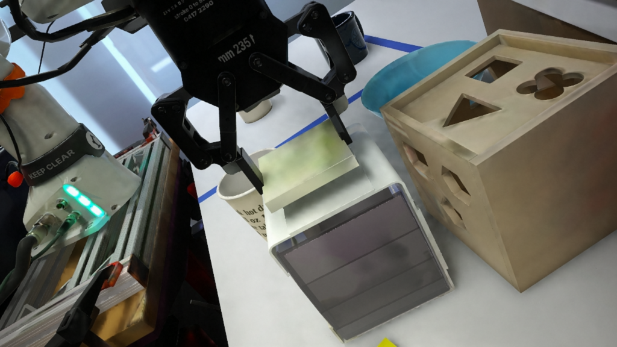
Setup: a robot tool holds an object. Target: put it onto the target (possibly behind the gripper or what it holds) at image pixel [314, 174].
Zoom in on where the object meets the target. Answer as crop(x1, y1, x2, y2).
crop(210, 110, 440, 340)
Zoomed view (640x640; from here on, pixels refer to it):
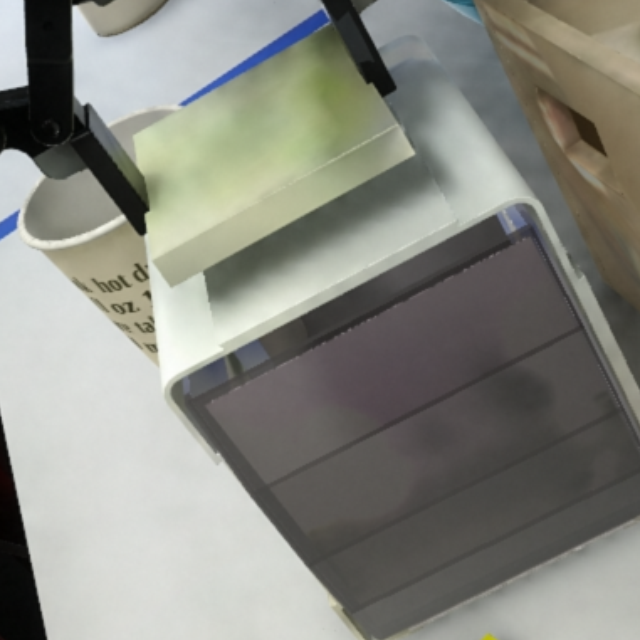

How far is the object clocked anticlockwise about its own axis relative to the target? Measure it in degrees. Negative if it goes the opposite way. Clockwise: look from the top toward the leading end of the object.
1

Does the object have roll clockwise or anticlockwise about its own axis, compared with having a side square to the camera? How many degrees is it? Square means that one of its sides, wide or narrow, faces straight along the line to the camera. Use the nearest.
clockwise, 6°

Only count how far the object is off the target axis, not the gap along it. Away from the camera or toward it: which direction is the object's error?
Toward the camera.

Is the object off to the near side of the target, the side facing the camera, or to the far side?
near

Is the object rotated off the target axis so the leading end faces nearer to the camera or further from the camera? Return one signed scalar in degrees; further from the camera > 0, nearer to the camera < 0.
-1

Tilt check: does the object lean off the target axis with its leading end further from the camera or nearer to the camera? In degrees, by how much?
nearer, 1°

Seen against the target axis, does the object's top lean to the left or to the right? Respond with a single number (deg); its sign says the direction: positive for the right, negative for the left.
-1

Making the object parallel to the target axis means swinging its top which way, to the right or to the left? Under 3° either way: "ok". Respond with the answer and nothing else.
ok

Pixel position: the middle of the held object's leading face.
(267, 157)

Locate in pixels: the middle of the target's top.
(290, 178)

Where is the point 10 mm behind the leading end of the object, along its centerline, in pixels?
(250, 131)

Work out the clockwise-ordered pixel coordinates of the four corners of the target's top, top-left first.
(167, 148), (357, 43), (460, 218), (204, 354)

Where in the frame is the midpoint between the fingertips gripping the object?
(276, 172)

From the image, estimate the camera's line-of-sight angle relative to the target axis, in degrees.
60°

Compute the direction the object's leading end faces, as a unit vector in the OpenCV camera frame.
[0.48, 0.74, 0.48]

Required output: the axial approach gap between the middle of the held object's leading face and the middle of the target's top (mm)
16 mm

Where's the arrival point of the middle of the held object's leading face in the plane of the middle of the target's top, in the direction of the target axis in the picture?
(291, 195)
